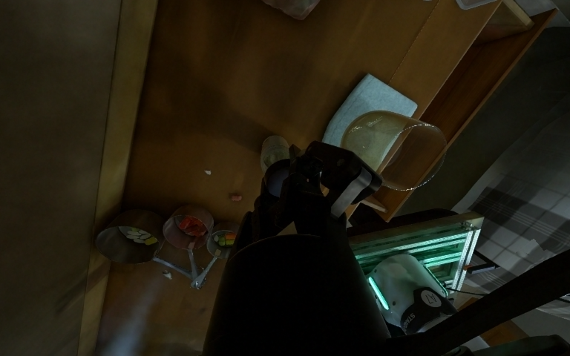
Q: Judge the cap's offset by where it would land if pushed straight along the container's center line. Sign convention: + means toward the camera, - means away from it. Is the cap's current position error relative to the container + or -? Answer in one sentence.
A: The error is -.
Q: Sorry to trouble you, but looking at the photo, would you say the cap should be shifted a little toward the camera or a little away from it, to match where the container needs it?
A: toward
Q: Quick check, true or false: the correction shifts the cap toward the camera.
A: True
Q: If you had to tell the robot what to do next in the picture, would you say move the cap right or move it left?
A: I'd say move it left.
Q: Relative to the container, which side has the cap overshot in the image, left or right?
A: Right
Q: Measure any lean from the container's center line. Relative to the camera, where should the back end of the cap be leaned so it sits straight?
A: Toward the camera
